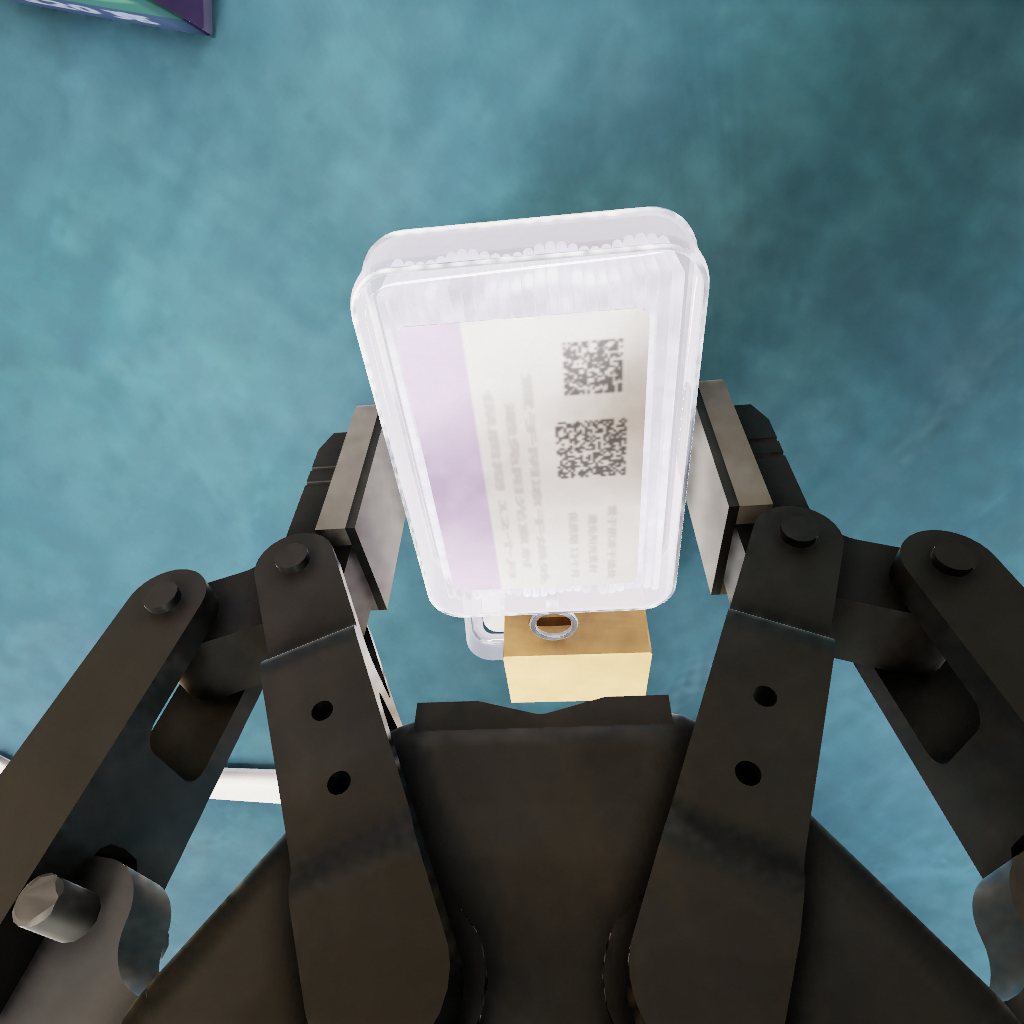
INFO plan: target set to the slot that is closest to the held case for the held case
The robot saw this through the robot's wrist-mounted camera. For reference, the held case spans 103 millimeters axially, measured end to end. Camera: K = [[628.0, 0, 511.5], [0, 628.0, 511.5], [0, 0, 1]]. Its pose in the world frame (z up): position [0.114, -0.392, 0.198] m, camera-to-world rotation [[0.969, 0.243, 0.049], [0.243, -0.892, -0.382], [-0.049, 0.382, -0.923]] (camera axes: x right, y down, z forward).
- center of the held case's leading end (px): (555, 638)
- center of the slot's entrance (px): (553, 621)
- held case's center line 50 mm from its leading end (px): (543, 493)
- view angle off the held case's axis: 38 deg
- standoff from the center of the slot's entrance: 1 mm
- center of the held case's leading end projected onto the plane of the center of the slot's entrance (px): (555, 641)
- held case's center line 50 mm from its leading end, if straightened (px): (547, 512)
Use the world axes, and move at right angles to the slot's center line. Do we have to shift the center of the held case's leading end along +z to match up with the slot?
no
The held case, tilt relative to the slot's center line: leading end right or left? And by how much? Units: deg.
right, 1 deg
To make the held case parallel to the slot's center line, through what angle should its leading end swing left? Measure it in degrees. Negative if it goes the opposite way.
1
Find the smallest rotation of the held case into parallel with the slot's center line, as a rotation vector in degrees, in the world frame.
[6, 2, -1]
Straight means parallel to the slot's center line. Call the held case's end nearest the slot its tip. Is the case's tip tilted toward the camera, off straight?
Yes.
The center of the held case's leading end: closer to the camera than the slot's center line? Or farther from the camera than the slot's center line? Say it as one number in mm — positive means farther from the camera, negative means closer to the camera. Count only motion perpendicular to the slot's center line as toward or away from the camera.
-6
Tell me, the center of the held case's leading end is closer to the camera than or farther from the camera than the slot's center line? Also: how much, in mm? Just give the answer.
closer, 6 mm
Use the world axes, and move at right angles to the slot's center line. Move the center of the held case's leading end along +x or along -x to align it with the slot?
-x
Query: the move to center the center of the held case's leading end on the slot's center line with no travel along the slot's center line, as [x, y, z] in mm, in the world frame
[-1.2, 2.4, -5.6]
